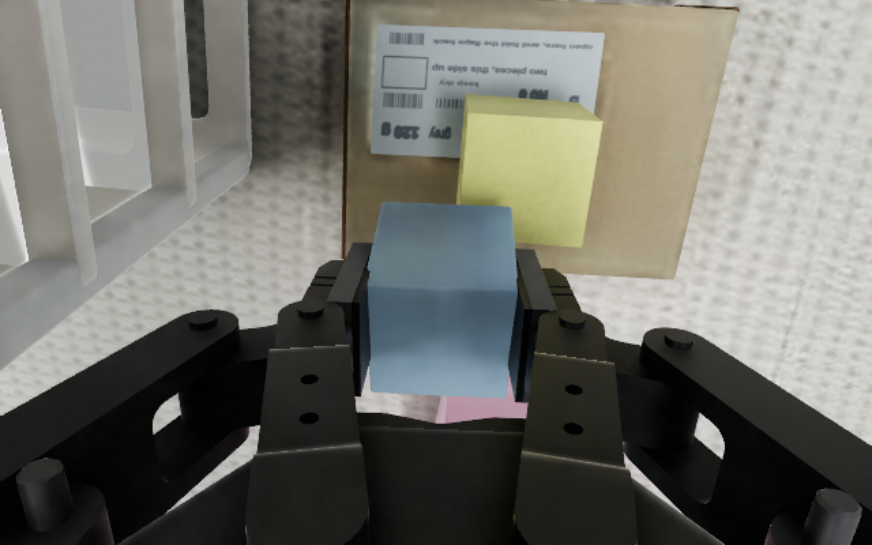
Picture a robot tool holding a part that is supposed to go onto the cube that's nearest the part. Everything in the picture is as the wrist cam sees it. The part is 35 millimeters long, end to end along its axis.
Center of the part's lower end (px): (445, 256)
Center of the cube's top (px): (526, 182)
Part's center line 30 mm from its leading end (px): (440, 330)
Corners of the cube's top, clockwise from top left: (466, 111), (604, 121), (582, 248), (456, 239)
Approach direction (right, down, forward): [0.04, -0.40, 0.92]
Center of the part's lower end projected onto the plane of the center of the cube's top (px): (446, 249)
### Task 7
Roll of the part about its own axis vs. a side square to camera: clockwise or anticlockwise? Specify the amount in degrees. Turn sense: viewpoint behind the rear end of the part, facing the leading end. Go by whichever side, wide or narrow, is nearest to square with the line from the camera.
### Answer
Anticlockwise, 2.1°
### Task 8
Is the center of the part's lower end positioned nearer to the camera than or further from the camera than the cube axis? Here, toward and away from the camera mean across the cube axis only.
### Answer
Further
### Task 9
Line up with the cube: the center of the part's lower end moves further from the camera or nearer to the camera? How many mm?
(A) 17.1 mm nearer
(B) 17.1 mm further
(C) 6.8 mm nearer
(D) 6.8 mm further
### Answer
A
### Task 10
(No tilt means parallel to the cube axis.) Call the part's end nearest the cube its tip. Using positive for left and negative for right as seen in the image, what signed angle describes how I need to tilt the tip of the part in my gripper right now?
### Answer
2.1°
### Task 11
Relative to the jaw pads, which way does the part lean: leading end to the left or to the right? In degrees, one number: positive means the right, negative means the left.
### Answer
1.8
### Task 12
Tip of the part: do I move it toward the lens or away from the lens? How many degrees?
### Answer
Away from the lens, 13.2°
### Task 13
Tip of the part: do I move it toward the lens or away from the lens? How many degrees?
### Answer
Away from the lens, 13.2°
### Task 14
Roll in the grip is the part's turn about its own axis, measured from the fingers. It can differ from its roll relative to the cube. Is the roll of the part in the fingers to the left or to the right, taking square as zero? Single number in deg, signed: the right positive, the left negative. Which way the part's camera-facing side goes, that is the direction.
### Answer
-1.1
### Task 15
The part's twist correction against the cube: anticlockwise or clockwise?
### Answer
The twist correction is clockwise.
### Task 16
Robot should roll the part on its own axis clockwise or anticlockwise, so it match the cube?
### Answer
clockwise
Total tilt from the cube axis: 13.4°
